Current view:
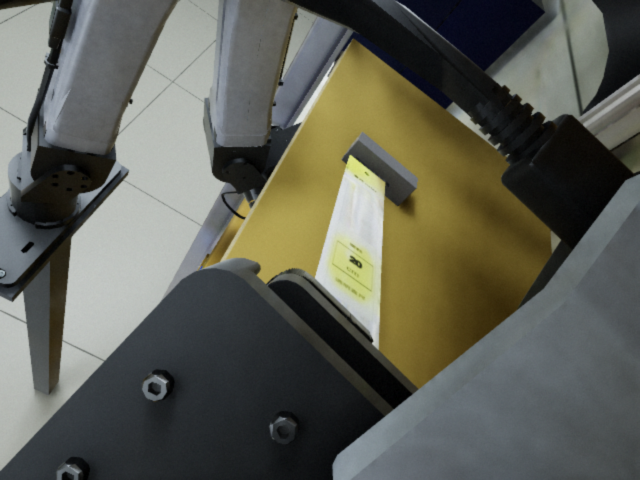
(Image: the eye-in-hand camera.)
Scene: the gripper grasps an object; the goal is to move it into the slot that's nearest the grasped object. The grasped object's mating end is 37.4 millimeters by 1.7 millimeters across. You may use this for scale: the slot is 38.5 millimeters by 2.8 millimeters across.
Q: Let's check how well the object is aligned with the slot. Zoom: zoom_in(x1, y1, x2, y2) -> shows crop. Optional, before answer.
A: zoom_in(300, 130, 430, 260)
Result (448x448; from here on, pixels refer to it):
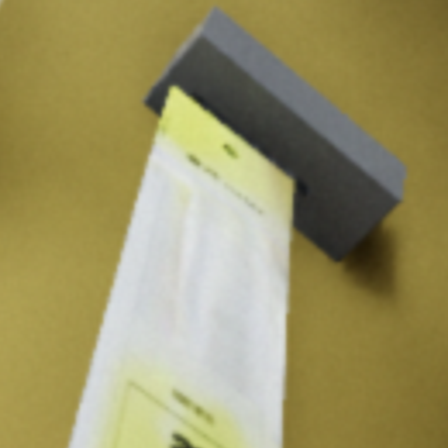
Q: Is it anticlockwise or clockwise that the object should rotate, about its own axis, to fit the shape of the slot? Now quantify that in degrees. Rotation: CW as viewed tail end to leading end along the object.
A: 0°
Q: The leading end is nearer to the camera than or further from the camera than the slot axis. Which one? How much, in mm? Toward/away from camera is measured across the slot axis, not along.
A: 6 mm nearer
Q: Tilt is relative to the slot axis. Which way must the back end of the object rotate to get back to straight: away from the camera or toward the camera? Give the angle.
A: Away from the camera, 2°
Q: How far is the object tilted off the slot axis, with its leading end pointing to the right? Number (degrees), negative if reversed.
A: -5
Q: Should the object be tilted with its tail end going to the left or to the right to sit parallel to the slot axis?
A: Left
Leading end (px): [233, 135]
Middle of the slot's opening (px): [250, 144]
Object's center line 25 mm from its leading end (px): [227, 173]
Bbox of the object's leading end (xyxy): [170, 88, 294, 181]
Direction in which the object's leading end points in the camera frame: [0.15, -0.48, 0.86]
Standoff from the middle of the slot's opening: 13 mm
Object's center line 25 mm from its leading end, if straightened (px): [217, 174]
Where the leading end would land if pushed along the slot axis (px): [240, 116]
